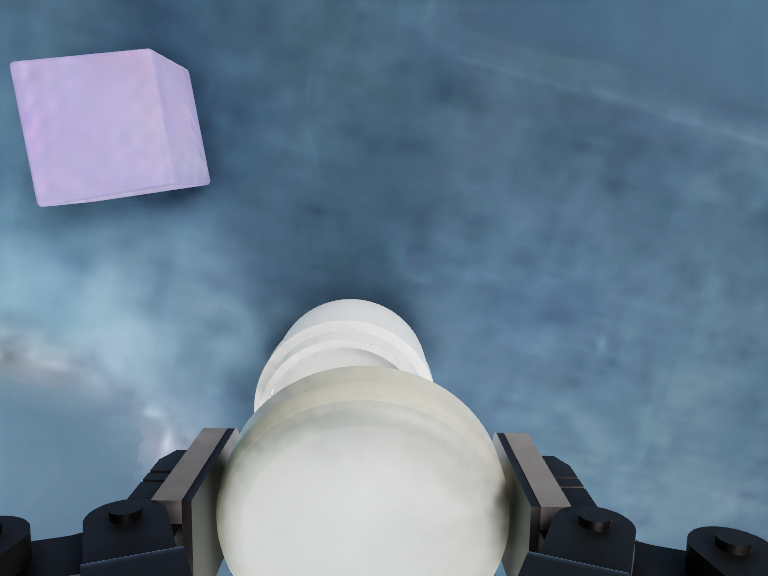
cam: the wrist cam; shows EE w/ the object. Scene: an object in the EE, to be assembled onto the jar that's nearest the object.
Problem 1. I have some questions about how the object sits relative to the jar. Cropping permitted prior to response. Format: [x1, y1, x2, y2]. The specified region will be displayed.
[120, 116, 580, 576]
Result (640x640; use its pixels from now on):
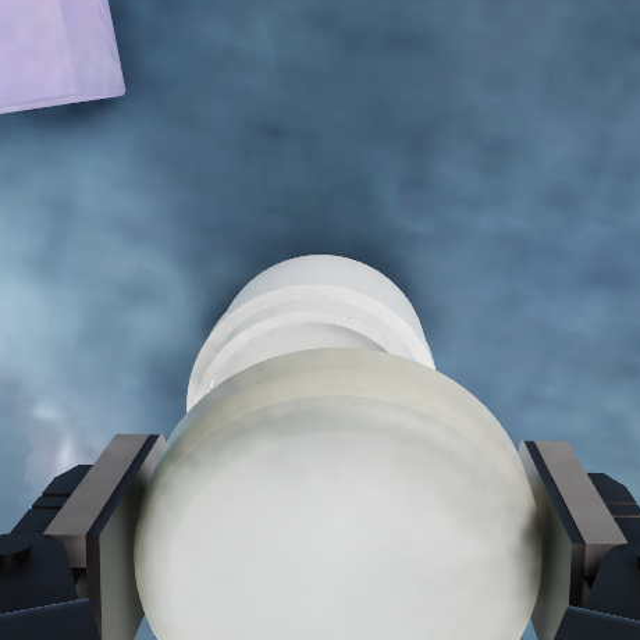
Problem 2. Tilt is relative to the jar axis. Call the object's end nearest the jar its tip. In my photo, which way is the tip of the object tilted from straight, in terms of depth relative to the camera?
Toward the camera
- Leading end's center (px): (340, 523)
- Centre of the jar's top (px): (311, 429)
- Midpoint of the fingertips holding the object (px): (341, 505)
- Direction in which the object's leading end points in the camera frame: [0.00, -0.28, 0.96]
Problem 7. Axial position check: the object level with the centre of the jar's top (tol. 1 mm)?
No
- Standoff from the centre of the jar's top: 38.5 mm
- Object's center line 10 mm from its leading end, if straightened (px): (338, 556)
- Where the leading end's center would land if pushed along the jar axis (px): (344, 429)
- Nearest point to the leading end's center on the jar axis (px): (298, 522)
